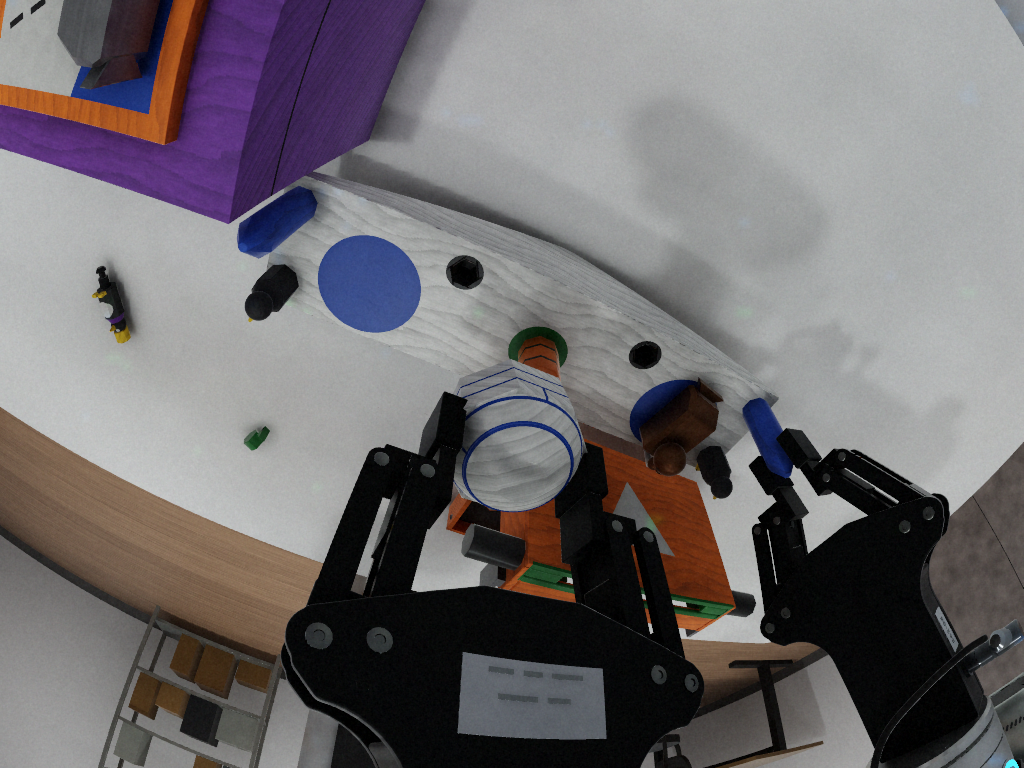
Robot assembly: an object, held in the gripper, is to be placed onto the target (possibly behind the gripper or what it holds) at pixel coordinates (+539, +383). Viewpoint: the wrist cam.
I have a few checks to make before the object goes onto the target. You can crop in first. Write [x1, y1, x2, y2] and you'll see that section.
[400, 280, 670, 550]
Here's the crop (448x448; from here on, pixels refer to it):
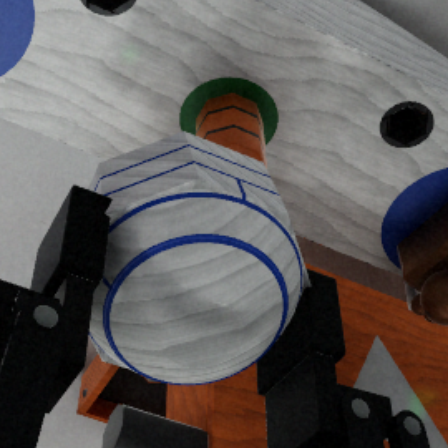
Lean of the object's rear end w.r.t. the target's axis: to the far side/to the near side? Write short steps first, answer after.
Leading end at [178, 233]
30 mm back along its center line: [200, 332]
If it were straight, that would be at [170, 360]
The difference has a component of 24.5 px to the near side
At about 4.1 px/mm, that's 24.5 / 4.1 = 6.0 mm
Its rear end leans asin(6.0 / 30) = 12° that way, so its leading end points to the far side
So: near side
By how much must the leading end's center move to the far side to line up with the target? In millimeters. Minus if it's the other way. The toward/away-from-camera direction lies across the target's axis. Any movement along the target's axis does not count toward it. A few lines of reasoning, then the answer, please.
Leading end at [178, 233], target at [230, 172]
Gap along the axis ≈ 29.9 mm
Pushed straight on, it lands at [183, 139]
Its miss has a component of 31.9 px to the near side
Scale that way ≈ 3.7 px/mm
Offset = 31.9 / 3.7 = 8.6 mm
So: 8.6
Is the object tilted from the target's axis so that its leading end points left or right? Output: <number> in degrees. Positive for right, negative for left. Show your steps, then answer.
Leading end at [178, 233]
30 mm back along its center line: [200, 332]
If it were straight, that would be at [170, 360]
The difference has a component of 30.0 px right
At about 6.47 px/mm, that's 30.0 / 6.47 = 4.6 mm
Its rear end leans asin(4.6 / 30) = 9° that way, so its leading end points left
So: -9
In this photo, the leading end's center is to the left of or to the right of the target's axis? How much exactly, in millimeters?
left, 10.4 mm
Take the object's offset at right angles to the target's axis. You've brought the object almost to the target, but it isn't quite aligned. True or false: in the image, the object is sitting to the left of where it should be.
True
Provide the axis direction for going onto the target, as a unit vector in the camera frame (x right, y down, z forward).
[0.03, -0.61, 0.79]
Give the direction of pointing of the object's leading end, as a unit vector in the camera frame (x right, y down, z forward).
[-0.12, -0.44, 0.89]
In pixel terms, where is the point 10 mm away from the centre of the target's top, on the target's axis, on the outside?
[231, 201]
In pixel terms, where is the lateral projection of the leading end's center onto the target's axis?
[232, 267]
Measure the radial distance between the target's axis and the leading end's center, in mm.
13.5 mm
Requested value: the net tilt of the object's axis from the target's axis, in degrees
15 degrees
